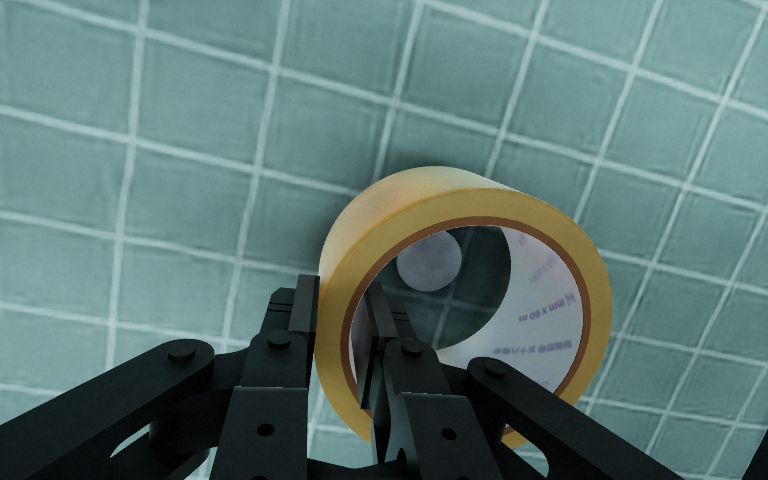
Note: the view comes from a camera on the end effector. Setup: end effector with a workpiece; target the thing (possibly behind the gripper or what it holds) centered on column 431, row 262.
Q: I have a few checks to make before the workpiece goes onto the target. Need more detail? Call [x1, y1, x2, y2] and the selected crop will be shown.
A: [250, 70, 590, 410]
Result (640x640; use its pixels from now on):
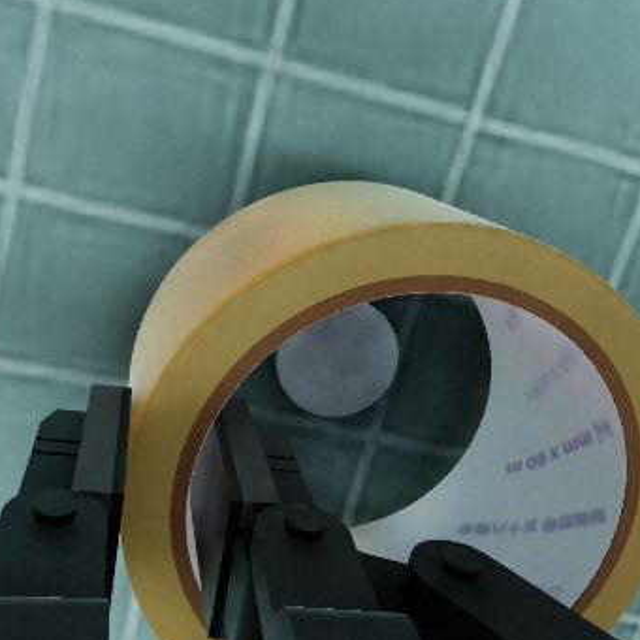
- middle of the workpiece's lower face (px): (337, 388)
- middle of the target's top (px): (340, 362)
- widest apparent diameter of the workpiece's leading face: 412 px
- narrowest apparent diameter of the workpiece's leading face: 375 px
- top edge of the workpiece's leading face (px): (344, 180)
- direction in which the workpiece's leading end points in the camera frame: [-0.12, -0.29, 0.95]
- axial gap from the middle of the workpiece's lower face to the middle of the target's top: 0 mm
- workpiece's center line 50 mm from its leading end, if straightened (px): (406, 495)
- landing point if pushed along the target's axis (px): (336, 387)
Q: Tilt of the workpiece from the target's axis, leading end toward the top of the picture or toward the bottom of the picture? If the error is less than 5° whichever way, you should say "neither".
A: neither
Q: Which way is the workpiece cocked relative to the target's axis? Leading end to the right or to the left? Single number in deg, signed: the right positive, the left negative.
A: 0
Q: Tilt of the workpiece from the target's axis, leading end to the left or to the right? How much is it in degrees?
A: 0°
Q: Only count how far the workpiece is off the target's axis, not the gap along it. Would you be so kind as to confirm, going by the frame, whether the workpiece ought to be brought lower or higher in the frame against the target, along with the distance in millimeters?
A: Higher, 6 mm
